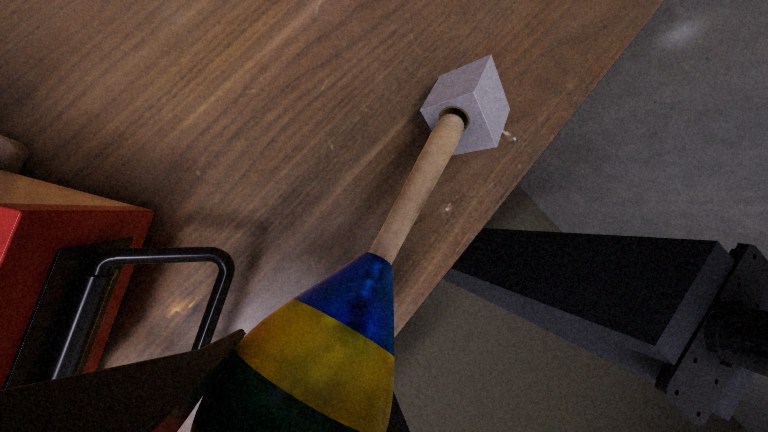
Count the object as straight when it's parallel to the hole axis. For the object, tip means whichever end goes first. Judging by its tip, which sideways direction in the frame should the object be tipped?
Left
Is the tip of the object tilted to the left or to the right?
The tip is tilted to the right.
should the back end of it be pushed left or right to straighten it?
right
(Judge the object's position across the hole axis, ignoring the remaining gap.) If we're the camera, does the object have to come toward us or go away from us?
away from us
